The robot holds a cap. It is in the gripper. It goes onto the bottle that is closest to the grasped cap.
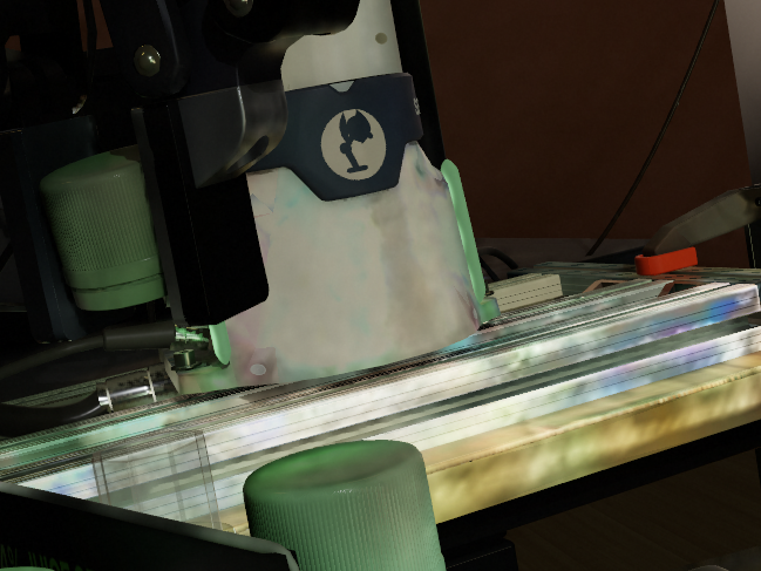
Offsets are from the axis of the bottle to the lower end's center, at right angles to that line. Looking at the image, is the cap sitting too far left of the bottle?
No
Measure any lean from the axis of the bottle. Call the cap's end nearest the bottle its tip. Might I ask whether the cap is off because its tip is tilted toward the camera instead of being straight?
No
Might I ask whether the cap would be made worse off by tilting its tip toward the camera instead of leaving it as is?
No
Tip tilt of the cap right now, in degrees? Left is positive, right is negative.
-6°
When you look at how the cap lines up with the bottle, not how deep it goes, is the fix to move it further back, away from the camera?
No
